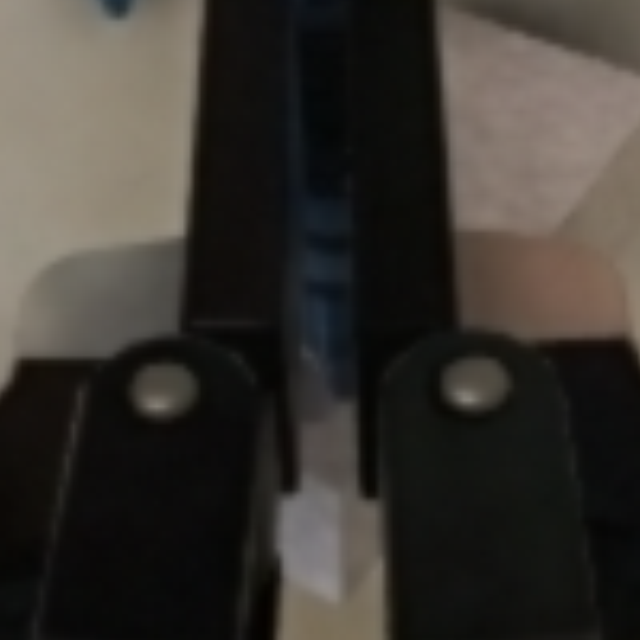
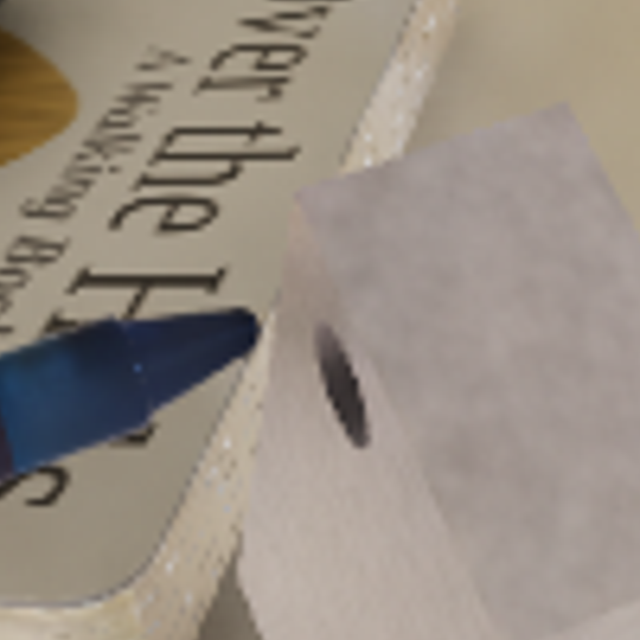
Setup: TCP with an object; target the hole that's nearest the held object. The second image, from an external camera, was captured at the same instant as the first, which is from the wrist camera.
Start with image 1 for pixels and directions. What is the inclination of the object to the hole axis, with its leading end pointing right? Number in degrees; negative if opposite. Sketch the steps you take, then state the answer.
Leading end at [344, 396]
30 mm back along its center line: [333, 178]
If it were straight, that would be at [340, 177]
The difference has a component of 7.3 px left
At about 11.39 px/mm, that's 7.3 / 11.39 = 0.6 mm
Its back end leans asin(0.6 / 30) = 1° that way, so its leading end points right
So: 1
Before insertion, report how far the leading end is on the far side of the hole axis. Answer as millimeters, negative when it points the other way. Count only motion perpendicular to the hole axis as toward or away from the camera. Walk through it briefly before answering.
Image 1: leading end at [344, 396], hole at [305, 390]
Image 2: leading end at [259, 323], hole at [341, 385]
Let g be the gap along the axis, d the offset away from image 1's camera, and s the offset to the right in image 1
s ≈ 3.9 mm
In image 1 it looks -0.8 mm out along the axis: 0.65 g + 0.76 d - 0.01 s = -0.8
In image 2 it looks 3.8 mm out along the axis: 0.97 g + 0.13 d + 0.2 s = 3.8
Solving: g = 3.7 mm, d = -4.1 mm
So: -4.1
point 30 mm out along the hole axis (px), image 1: [296, 177]
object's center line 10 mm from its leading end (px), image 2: [118, 374]
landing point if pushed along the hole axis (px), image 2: [310, 306]
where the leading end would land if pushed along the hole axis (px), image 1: [345, 420]
